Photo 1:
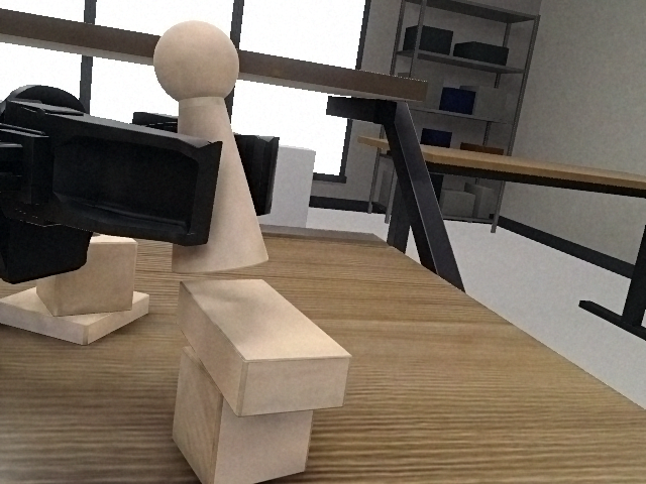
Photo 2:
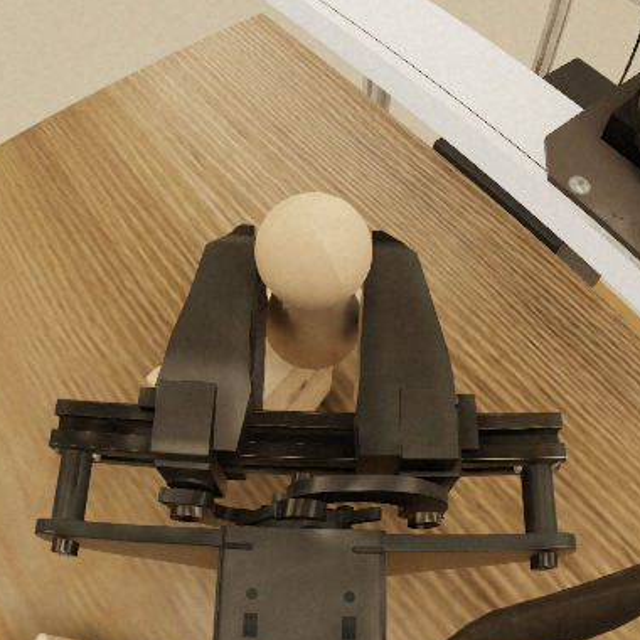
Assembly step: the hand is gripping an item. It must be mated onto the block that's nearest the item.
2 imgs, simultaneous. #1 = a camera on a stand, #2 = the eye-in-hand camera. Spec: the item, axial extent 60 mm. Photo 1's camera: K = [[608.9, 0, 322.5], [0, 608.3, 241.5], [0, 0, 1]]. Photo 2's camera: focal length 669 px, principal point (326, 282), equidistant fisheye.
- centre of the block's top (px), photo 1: (256, 312)
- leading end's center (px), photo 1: (220, 266)
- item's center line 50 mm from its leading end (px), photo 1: (196, 64)
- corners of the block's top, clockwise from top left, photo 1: (178, 279), (263, 279), (354, 355), (245, 362)
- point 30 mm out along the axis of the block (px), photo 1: (269, 207)
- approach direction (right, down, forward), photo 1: [-0.14, 0.97, 0.21]
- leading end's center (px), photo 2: (313, 321)
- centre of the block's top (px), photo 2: (259, 333)
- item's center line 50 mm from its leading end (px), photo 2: (313, 251)
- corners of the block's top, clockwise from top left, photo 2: (143, 378), (295, 237), (370, 290), (219, 447)
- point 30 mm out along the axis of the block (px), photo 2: (251, 272)
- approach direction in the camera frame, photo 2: [-0.02, 0.54, 0.84]
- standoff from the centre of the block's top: 15.2 mm
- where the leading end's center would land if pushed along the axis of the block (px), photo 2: (312, 349)
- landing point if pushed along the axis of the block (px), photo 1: (214, 322)
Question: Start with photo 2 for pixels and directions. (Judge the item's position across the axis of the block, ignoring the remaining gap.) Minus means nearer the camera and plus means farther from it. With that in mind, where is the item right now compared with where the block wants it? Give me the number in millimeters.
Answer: -5.7 mm
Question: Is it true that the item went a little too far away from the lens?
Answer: No
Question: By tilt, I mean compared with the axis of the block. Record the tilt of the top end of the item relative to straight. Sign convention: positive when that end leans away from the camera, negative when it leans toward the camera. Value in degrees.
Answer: -15°
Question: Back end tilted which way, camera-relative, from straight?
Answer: Toward the camera.
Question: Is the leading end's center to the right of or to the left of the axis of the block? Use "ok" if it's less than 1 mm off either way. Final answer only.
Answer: right
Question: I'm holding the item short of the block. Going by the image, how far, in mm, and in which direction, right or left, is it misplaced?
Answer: 13.9 mm, right
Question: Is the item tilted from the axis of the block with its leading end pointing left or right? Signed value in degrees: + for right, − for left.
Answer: 1
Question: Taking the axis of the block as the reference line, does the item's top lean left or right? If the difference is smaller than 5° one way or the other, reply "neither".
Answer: neither
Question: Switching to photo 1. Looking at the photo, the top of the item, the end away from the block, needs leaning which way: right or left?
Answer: right
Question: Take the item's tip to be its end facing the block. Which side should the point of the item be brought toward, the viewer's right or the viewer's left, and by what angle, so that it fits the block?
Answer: The viewer's left, 13°
